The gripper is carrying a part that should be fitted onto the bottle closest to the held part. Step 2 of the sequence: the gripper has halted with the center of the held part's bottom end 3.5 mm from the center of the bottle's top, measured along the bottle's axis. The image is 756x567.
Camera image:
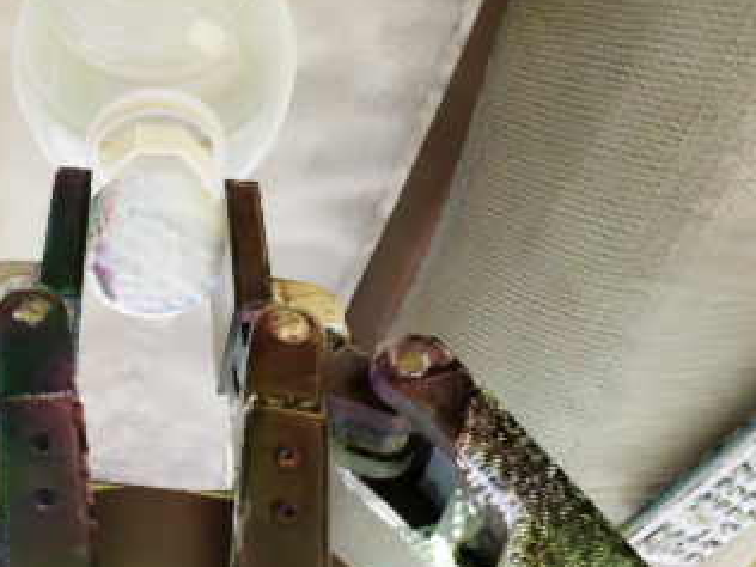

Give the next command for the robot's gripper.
Shift the part 6 mm towards the camera. Then guide it straight on.

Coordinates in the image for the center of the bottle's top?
(156, 193)

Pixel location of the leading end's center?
(152, 230)

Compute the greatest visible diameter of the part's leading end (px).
144 px

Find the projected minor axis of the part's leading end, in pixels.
114 px

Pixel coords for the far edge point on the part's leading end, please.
(153, 285)

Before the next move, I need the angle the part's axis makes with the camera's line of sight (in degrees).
37.0°

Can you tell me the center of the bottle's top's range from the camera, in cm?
19.2 cm

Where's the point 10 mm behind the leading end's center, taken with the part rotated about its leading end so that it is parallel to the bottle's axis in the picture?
(153, 264)

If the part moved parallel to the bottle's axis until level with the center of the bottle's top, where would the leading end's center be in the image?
(152, 218)
